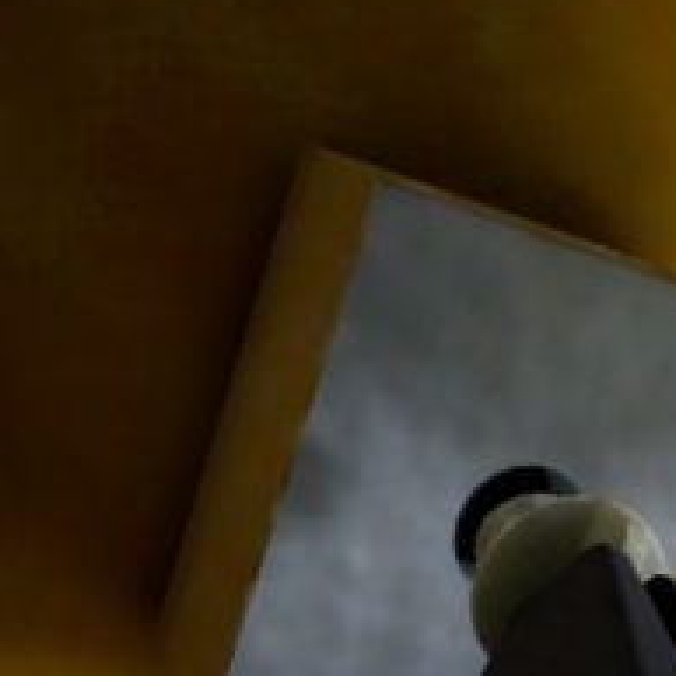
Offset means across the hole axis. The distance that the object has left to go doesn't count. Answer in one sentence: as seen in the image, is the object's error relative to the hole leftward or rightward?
Its error is leftward.
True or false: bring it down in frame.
True
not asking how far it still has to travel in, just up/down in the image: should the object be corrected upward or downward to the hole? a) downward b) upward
a
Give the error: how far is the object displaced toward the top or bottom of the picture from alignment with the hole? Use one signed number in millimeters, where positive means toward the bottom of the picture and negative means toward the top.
-6.4 mm
